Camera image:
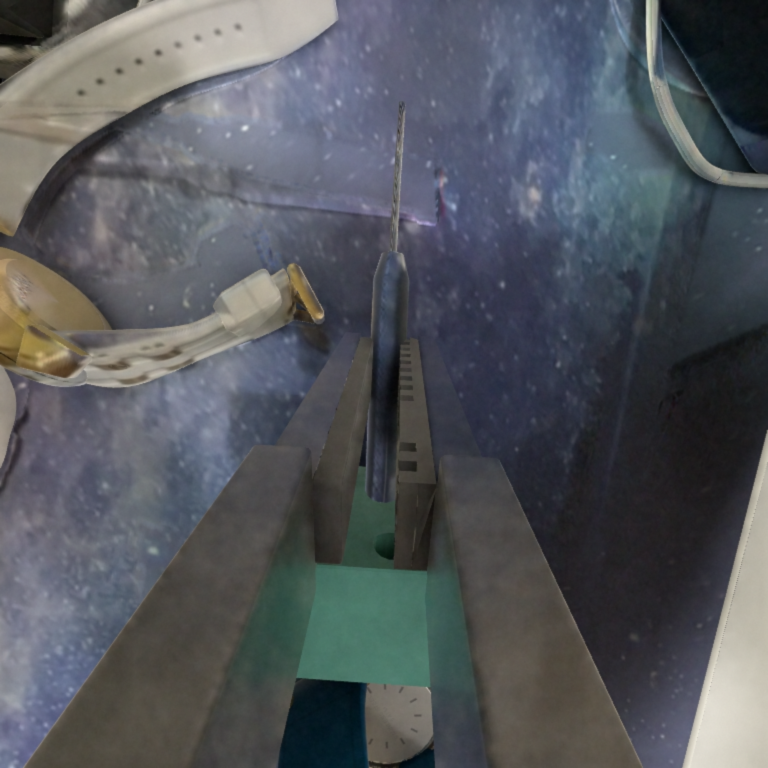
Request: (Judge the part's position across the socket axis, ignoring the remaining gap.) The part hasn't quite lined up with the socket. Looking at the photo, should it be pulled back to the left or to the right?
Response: It should be pulled back to the right.
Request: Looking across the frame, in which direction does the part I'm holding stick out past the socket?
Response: To the left.
